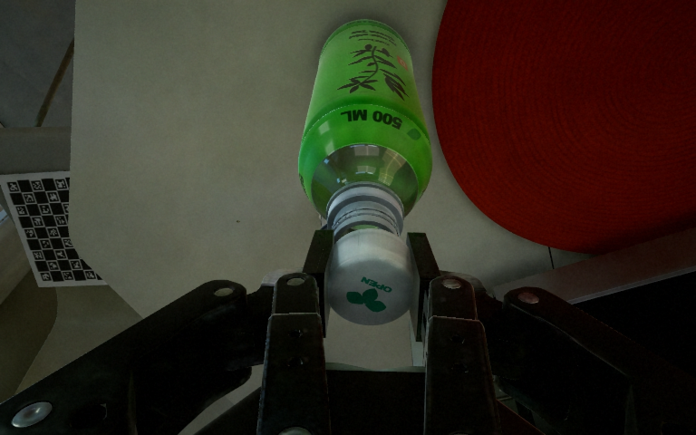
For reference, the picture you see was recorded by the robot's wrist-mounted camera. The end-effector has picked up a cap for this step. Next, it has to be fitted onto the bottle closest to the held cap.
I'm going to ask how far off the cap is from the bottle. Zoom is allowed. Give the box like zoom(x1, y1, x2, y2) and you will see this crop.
zoom(300, 170, 450, 320)
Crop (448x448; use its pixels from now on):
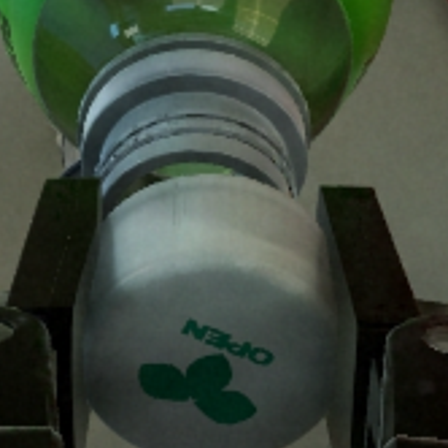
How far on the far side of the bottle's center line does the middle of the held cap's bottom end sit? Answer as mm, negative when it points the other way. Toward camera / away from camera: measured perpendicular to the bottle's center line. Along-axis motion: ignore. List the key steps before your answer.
Leading end at [209, 274], bottle at [193, 228]
Gap along the axis ≈ 12.5 mm
Pushed straight on, it lands at [208, 205]
Its miss has a component of 22.3 px nearer to the camera
Scale that way ≈ 5.98 px/mm
Offset = 22.3 / 5.98 = 3.7 mm
Answer: -3.7
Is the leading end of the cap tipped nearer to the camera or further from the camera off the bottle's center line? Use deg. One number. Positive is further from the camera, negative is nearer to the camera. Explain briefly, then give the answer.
Leading end at [209, 274]
10 mm back along its center line: [209, 328]
If it were straight, that would be at [209, 335]
The difference has a component of 7.0 px nearer to the camera
At about 6.28 px/mm, that's 7.0 / 6.28 = 1.1 mm
Its tail end leans asin(1.1 / 10) = 6° that way, so its leading end points further from the camera
Answer: 6
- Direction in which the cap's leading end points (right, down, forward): [0.03, -0.52, 0.85]
